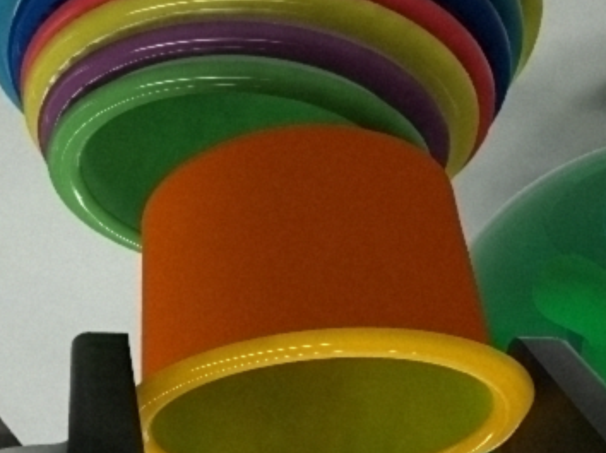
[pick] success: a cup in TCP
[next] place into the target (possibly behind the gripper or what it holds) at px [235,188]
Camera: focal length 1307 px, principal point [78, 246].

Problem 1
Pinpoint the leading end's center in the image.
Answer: [293, 200]
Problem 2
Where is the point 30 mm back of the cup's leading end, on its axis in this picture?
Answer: [317, 403]
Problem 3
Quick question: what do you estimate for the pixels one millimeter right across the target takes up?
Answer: 7.0
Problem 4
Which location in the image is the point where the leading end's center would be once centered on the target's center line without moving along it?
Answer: [233, 219]
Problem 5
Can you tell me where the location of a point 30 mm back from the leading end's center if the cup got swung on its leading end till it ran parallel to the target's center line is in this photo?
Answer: [283, 403]
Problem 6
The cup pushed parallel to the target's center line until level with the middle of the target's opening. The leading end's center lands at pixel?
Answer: [295, 168]
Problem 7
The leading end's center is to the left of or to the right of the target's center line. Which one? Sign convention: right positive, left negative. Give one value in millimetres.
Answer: 8.2
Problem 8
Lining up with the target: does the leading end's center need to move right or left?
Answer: Left
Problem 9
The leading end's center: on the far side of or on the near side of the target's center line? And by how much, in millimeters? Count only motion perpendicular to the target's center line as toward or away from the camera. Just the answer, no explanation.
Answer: Near side, 6.1 mm
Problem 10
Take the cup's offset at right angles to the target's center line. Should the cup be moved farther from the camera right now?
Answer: Yes
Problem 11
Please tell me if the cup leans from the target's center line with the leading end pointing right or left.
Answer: Left
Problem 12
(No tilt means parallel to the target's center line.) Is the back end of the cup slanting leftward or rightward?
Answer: It slants rightward.
